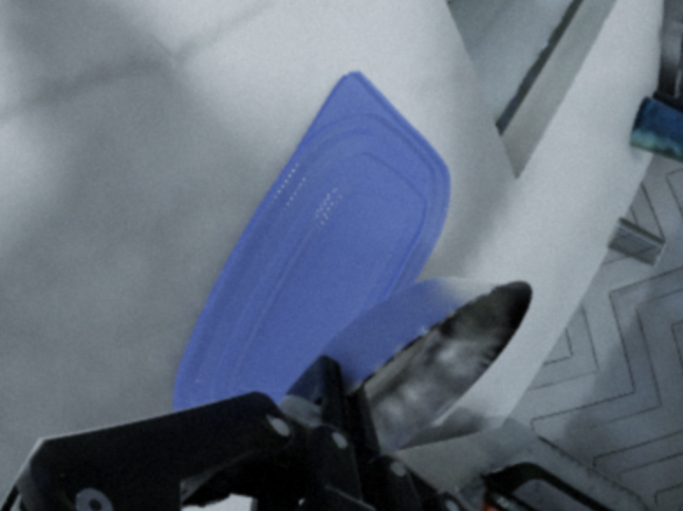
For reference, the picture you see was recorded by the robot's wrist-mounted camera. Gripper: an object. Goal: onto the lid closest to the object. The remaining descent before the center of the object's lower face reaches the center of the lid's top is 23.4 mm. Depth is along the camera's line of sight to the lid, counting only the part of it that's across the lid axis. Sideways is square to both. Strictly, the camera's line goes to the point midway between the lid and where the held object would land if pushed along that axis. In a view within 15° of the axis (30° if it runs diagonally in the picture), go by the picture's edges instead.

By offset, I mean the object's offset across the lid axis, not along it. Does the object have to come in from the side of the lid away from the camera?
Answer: Yes
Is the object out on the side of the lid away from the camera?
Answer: Yes
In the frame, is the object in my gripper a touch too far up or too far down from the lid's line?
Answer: down
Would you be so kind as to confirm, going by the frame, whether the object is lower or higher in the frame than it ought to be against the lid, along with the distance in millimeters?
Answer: Lower, 6 mm
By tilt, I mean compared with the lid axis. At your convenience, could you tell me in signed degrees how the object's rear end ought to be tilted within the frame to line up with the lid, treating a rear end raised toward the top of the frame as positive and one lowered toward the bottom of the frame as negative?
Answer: +11°
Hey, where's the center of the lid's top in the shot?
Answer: (329, 302)
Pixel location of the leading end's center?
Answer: (375, 356)
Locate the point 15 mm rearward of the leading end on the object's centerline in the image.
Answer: (397, 381)
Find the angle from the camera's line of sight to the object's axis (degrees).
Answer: 70
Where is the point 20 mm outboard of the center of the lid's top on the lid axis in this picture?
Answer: (362, 327)
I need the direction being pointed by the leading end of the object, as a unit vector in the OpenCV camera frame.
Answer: [-0.62, -0.57, 0.54]
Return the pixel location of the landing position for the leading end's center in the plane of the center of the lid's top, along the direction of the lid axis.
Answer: (339, 327)
